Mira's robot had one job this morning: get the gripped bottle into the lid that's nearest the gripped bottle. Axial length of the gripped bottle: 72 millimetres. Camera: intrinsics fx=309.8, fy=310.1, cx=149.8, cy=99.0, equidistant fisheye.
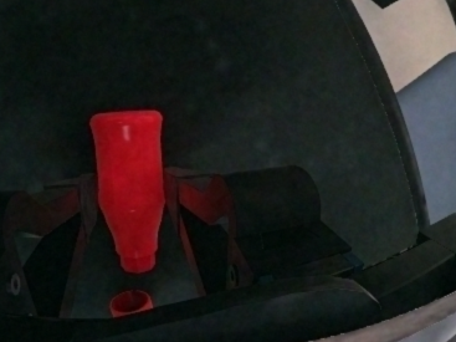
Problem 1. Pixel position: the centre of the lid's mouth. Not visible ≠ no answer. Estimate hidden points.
(129, 301)

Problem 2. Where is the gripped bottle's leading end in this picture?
(138, 264)

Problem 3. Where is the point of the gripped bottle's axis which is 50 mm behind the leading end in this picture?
(129, 162)

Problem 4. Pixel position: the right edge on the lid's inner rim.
(146, 296)

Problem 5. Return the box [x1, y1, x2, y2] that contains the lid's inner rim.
[112, 291, 146, 312]

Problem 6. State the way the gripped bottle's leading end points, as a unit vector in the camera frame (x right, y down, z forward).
[0.07, 1.00, 0.01]

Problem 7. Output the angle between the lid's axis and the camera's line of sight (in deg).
54 degrees

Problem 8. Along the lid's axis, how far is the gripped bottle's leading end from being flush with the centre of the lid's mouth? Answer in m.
0.0206 m

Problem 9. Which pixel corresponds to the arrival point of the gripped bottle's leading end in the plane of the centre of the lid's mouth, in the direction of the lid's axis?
(147, 297)

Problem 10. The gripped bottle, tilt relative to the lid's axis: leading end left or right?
left
